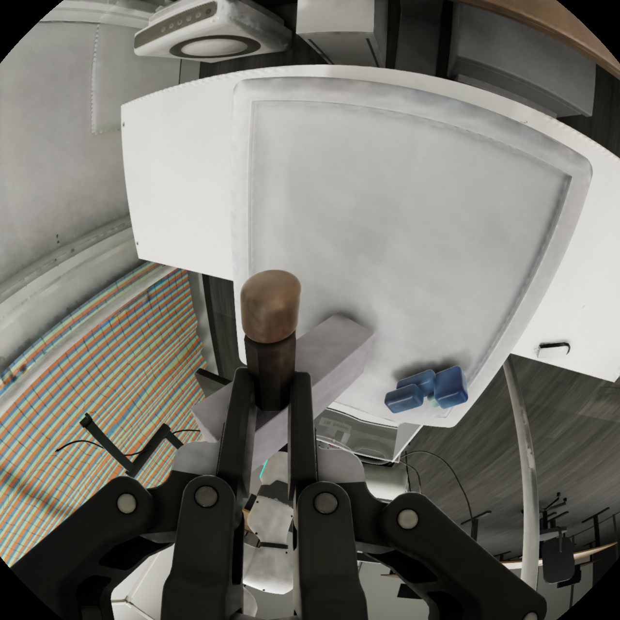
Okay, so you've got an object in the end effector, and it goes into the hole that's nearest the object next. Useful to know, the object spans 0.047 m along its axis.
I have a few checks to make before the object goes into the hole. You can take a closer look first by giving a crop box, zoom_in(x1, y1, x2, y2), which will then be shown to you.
zoom_in(180, 270, 390, 480)
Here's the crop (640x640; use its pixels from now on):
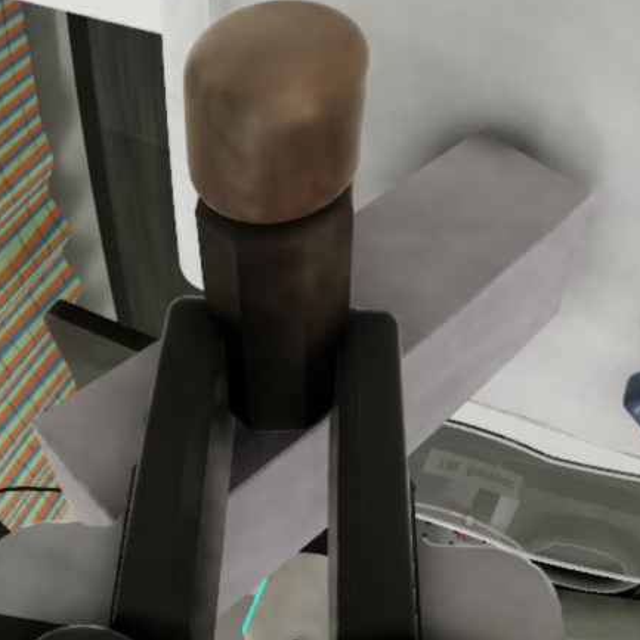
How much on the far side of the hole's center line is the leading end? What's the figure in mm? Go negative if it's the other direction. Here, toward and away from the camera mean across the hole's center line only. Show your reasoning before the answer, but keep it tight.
Leading end at (283, 389), hole at (203, 409)
Gap along the axis ≈ 10.4 mm
Pushed straight in, it lands at (285, 436)
Its miss has a component of 34.2 px toward the camera
Scale that way ≈ 6.4 px/mm
Offset = 34.2 / 6.4 = 5.3 mm
So: -5.3
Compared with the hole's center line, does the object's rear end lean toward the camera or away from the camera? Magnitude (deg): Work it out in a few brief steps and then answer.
Leading end at (283, 389)
30 mm back along its center line: (271, 196)
If it were straight, that would be at (277, 196)
The difference has a component of 0.0 px away from the camera
At about 7.16 px/mm, that's 0.0 / 7.16 = 0.0 mm
Its rear end leans asin(0.0 / 30) = 0° that way
So: 0°
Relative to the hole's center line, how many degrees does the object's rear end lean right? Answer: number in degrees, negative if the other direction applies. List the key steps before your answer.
Leading end at (283, 389)
30 mm back along its center line: (271, 196)
If it were straight, that would be at (277, 196)
The difference has a component of 5.7 px left
At about 10.86 px/mm, that's 5.7 / 10.86 = 0.5 mm
Its rear end leans asin(0.5 / 30) = 1° that way, so its leading end points right
So: -1
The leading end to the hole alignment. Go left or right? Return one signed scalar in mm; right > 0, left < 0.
-10.1
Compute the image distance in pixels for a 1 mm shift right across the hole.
7.7
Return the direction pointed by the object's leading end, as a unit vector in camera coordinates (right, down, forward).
[-0.06, 0.81, 0.58]
